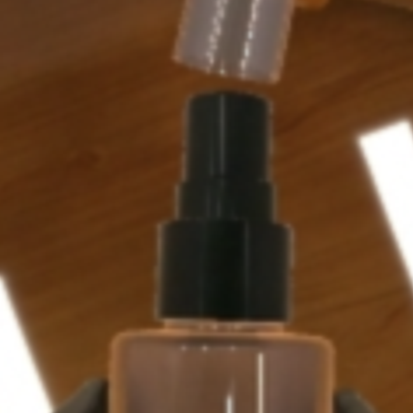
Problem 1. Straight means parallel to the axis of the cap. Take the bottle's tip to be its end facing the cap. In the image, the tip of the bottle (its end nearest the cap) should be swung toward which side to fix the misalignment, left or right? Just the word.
right
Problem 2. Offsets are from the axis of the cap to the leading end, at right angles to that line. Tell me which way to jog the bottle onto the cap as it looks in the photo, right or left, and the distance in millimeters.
Left, 1.6 millimeters
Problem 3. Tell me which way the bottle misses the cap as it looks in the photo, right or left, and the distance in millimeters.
Right, 1.6 millimeters
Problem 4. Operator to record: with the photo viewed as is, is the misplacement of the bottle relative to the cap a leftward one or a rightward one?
Rightward
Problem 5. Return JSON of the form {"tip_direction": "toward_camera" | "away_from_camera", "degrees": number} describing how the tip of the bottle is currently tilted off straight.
{"tip_direction": "away_from_camera", "degrees": 10}
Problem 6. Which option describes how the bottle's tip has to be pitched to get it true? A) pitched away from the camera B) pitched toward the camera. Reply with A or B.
B
